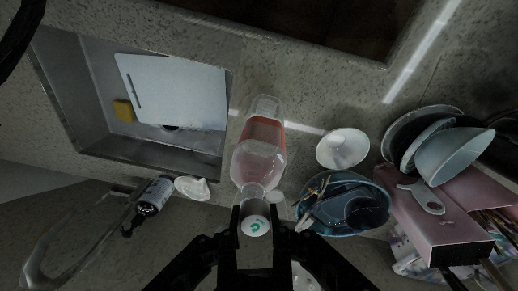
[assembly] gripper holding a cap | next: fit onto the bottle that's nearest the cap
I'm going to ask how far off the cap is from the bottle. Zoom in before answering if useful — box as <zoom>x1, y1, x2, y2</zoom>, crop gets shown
<zoom>220, 160, 320, 260</zoom>
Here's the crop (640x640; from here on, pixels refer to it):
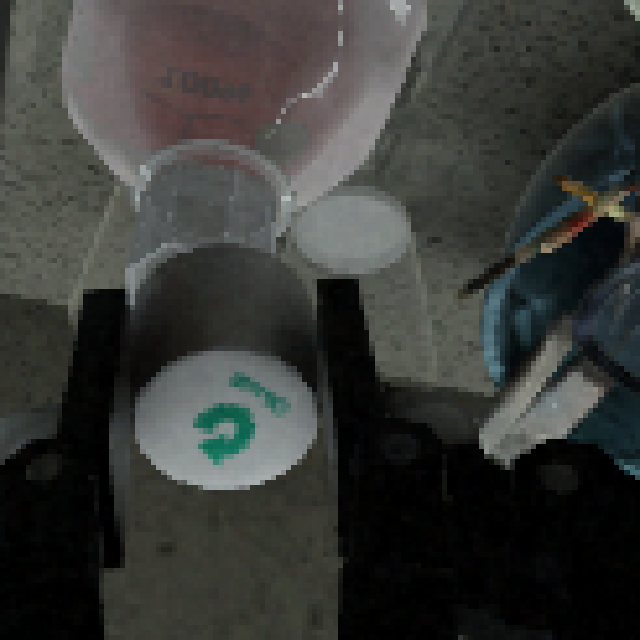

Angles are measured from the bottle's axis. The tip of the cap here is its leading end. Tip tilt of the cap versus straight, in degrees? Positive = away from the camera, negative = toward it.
+14.3°

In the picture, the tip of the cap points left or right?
left

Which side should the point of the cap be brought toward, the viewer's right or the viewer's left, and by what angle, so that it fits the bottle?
The viewer's right, 5.5°

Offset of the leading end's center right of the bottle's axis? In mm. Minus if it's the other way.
5

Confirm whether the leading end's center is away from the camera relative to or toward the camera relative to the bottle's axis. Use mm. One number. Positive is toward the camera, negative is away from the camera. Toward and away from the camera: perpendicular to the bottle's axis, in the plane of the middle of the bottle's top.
1
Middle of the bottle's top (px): (197, 292)
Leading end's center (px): (222, 318)
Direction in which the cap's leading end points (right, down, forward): [-0.03, -0.34, 0.94]
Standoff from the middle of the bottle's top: 6 mm
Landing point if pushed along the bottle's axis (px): (225, 292)
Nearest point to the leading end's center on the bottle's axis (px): (193, 318)
